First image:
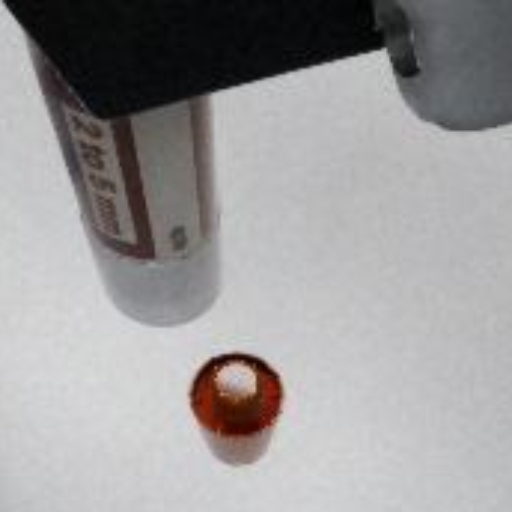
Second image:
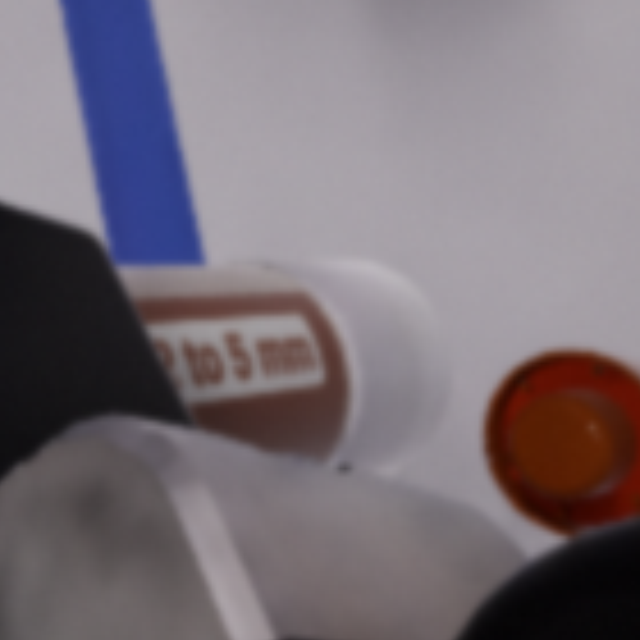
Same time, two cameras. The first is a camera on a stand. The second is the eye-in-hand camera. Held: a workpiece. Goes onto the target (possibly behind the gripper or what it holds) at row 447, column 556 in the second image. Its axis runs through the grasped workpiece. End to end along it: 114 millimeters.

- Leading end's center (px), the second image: (351, 367)
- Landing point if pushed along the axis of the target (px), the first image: (181, 373)
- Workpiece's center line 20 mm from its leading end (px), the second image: (222, 384)
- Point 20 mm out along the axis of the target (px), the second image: (478, 466)
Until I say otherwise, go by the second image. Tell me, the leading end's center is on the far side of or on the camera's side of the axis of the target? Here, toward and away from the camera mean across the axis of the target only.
Far side
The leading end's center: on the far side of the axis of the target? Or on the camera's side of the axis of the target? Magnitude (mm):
Far side, 3.8 mm
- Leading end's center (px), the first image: (163, 274)
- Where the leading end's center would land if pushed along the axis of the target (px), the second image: (498, 355)
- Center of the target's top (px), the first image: (236, 382)
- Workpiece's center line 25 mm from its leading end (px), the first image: (142, 160)
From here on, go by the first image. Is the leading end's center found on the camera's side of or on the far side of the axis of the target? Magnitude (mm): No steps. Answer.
Far side, 2.7 mm
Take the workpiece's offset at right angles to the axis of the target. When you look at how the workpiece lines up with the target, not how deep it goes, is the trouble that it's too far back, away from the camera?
Yes
